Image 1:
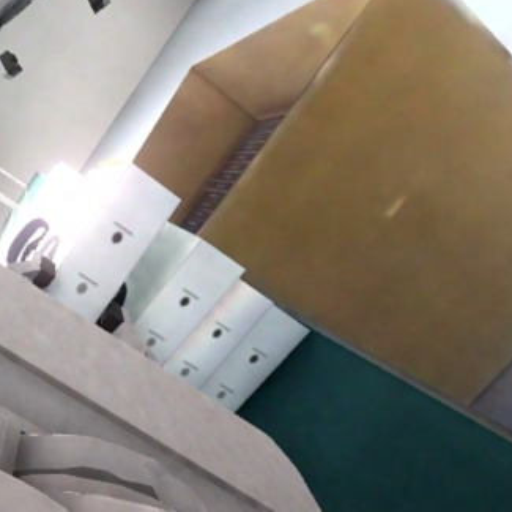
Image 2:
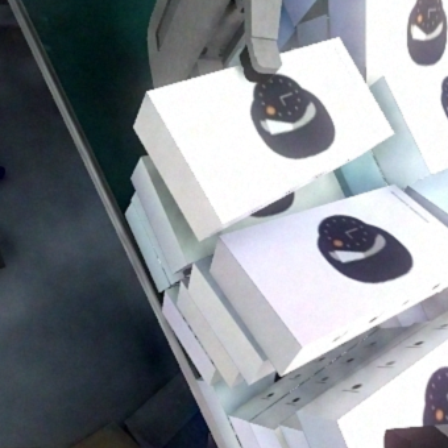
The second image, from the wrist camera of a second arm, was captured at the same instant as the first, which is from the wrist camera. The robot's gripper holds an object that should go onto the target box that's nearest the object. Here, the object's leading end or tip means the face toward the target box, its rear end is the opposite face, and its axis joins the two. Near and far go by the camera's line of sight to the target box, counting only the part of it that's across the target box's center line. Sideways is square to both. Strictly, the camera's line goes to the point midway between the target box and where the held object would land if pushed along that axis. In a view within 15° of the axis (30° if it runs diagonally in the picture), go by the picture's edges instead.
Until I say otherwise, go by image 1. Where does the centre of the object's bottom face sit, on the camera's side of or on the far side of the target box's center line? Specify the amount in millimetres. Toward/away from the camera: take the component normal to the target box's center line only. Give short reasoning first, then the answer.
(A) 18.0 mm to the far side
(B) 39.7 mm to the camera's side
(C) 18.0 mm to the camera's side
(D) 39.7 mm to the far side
Image 1: leading end at (76, 299), target box at (100, 313)
Image 2: leading end at (261, 143), target box at (256, 181)
Let g be the gap along the axis, d the offset away from image 1's camera, and s the offset downward in image 1
s ≈ 0.7 mm
In image 1 it looks 17.1 mm out along the axis: 0.9 g + 0.44 d = 17.1
In image 2 it looks -18.0 mm across the axis (down is positive): 1.0 d - 0.01 s = -18.0
Solving: g = 27.8 mm, d = -18.0 mm
Answer: C
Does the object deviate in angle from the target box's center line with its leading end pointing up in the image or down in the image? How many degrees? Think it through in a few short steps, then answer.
Leading end at (76, 299)
10 mm back along its center line: (64, 291)
If it were straight, that would be at (63, 291)
The difference has a component of 0.2 px up in the image
At about 1.55 px/mm, that's 0.2 / 1.55 = 0.1 mm
Its rear end leans asin(0.1 / 10) = 1° that way, so its leading end points down in the image
Answer: Down, 1°
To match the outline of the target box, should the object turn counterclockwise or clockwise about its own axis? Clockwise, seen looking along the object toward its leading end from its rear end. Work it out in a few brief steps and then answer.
Across its leading end, its midline runs from (8, 397) to (147, 197)
Matched to the target box, that would run from (9, 386) to (154, 198)
So it's rolled about 7° counterclockwise
Answer: Clockwise
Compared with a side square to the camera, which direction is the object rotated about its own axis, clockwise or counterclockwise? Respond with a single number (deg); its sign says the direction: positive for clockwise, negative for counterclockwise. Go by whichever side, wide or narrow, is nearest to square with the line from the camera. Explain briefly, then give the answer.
Across its leading end, its midline runs from (8, 397) to (147, 197)
Square to the camera, that would run from (9, 411) to (136, 198)
So it's rolled about 11° clockwise
Answer: 11
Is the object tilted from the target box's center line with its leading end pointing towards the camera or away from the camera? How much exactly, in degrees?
0°
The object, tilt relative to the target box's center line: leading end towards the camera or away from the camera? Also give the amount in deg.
0°
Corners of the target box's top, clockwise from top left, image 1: (148, 211), (202, 237), (40, 439), (37, 359)
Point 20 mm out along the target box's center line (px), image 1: (77, 299)
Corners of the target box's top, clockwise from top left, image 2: (140, 155), (309, 118), (347, 201), (187, 265)
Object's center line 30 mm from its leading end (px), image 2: (286, 119)
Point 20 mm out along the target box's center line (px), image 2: (271, 169)
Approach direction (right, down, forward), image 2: [-0.41, 0.22, 0.89]
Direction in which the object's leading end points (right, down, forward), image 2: [-0.39, 0.22, 0.89]
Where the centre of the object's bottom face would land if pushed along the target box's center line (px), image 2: (242, 162)
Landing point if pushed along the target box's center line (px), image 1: (110, 320)
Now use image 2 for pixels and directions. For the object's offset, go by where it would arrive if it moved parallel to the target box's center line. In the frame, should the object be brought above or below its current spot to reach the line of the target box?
Below
